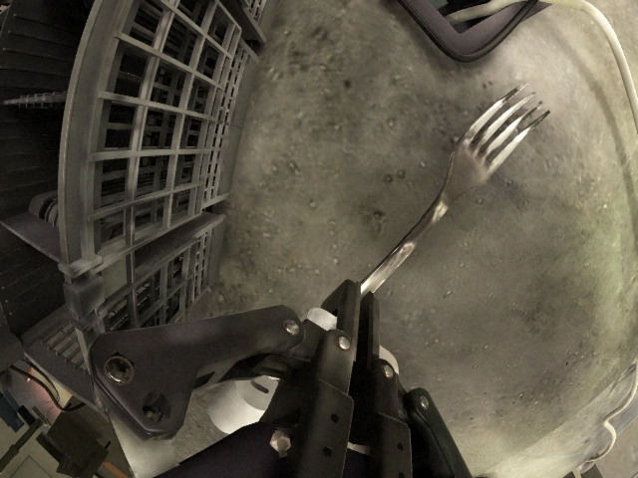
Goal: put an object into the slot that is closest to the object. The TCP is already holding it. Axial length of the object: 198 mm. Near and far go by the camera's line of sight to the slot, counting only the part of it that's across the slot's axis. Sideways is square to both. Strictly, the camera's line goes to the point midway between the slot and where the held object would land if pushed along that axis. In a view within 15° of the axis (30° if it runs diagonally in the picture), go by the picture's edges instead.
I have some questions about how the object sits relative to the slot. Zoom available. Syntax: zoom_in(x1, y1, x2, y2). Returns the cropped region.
zoom_in(220, 330, 320, 430)
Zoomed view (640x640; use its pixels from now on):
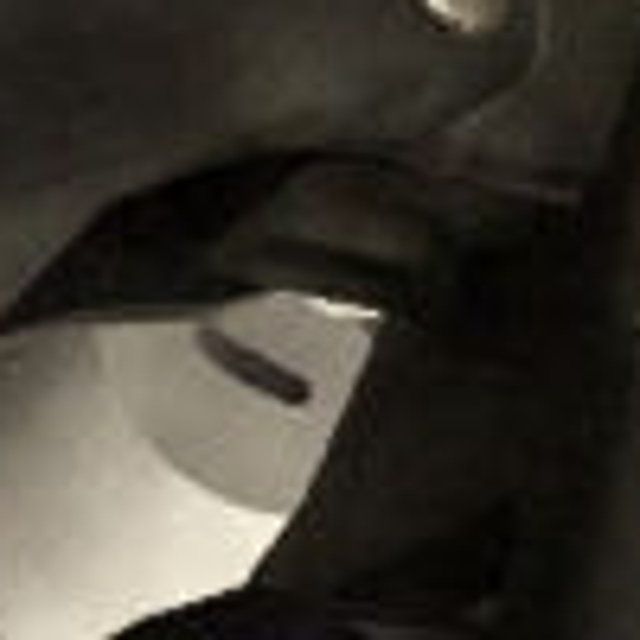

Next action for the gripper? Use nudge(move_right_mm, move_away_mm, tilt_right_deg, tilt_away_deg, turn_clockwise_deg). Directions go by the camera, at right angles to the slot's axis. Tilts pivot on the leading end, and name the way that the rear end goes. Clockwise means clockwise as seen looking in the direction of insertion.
nudge(0.1, 3.6, -1, 0, 0)
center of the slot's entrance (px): (251, 368)
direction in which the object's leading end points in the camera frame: [-0.62, 0.74, 0.28]
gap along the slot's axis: 17.2 mm
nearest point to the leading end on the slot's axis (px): (339, 287)
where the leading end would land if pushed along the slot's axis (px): (232, 384)
